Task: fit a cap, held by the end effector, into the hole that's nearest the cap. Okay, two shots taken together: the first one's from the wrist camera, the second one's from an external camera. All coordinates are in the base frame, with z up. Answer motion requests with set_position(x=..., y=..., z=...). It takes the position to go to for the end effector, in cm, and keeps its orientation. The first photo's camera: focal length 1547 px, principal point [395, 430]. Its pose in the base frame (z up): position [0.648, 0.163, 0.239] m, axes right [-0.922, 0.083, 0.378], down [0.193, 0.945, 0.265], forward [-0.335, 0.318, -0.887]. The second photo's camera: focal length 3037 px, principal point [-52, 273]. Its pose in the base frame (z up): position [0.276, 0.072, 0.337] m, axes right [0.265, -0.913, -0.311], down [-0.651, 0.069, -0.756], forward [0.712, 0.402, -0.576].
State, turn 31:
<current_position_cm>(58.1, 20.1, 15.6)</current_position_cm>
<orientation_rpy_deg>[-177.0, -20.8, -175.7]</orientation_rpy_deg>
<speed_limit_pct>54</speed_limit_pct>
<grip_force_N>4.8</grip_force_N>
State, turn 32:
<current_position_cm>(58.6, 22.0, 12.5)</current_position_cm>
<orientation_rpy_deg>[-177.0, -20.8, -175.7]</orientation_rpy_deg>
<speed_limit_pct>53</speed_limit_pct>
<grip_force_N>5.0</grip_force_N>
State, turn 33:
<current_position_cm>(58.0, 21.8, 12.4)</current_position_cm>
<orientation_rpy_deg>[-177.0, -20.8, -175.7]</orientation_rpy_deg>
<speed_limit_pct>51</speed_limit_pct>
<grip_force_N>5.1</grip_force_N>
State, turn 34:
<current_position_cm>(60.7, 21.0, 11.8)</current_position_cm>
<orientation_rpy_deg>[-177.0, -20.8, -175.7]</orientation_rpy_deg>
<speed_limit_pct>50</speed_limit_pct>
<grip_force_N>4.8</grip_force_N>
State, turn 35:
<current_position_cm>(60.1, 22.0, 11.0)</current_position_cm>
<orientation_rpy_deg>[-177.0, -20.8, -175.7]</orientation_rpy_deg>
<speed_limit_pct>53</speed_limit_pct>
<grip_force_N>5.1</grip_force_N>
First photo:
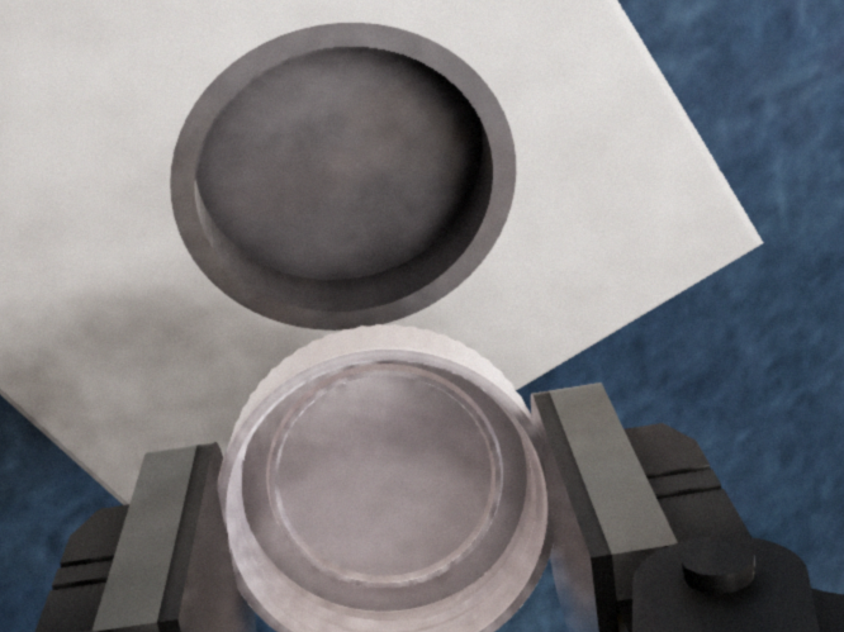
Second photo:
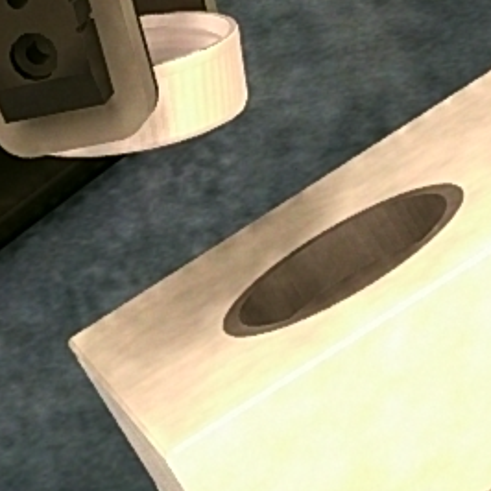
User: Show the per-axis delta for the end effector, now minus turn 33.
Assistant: (2.1, 0.2, -1.4)

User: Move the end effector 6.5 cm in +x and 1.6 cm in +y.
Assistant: set_position(x=66.6, y=23.6, z=11.0)

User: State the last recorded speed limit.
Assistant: 53%

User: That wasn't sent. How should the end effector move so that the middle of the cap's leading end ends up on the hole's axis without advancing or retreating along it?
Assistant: set_position(x=60.3, y=20.5, z=11.5)
